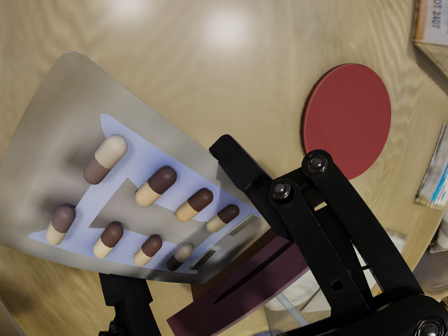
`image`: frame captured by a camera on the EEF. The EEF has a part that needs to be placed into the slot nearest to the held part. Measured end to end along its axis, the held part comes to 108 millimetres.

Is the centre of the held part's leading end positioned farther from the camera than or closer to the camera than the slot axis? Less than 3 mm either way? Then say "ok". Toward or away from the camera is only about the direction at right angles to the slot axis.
farther
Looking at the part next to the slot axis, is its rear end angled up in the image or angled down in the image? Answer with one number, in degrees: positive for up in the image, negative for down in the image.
2.6
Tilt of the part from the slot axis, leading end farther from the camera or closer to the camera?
closer
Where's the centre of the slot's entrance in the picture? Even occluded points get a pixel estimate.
(254,272)
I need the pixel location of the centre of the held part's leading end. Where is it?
(243,251)
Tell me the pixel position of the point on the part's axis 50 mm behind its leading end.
(174,232)
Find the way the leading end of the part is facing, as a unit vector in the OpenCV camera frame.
[0.51, 0.42, 0.75]
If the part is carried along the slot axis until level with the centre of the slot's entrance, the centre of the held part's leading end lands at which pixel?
(245,251)
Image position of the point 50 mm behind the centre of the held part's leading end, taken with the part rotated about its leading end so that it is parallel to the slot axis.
(186,240)
